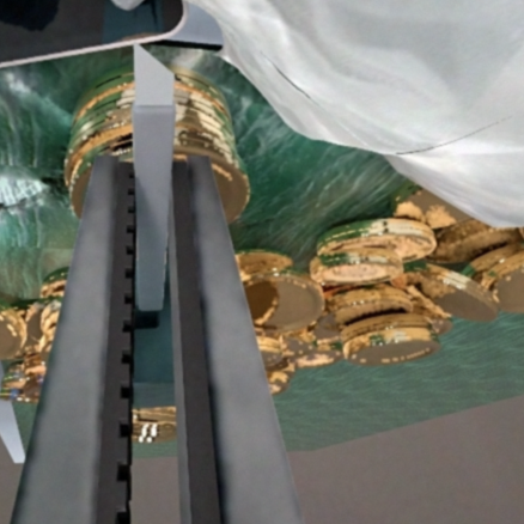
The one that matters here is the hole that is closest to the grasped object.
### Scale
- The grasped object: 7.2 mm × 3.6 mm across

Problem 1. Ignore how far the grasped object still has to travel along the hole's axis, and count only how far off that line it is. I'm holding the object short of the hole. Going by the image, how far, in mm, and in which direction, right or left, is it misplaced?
2.6 mm, right
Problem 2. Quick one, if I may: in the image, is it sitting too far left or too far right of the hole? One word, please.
right
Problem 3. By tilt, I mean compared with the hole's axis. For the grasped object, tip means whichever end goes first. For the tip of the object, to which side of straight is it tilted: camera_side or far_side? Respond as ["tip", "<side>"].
["tip", "camera_side"]
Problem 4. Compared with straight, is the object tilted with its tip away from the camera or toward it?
It's tilted with its tip toward the camera.
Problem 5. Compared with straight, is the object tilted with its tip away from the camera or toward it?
It's tilted with its tip toward the camera.
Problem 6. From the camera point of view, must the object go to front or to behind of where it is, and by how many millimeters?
To front, 2.0 mm
